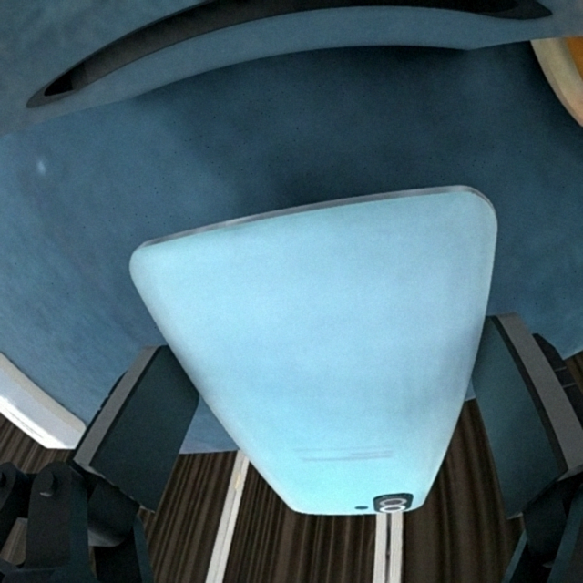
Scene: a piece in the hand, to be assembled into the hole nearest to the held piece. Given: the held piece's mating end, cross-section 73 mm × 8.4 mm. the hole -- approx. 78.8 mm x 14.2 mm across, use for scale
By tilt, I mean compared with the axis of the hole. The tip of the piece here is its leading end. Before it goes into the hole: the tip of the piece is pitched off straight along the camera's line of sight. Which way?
Away from the lens
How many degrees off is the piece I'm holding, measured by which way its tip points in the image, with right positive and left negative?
-5°
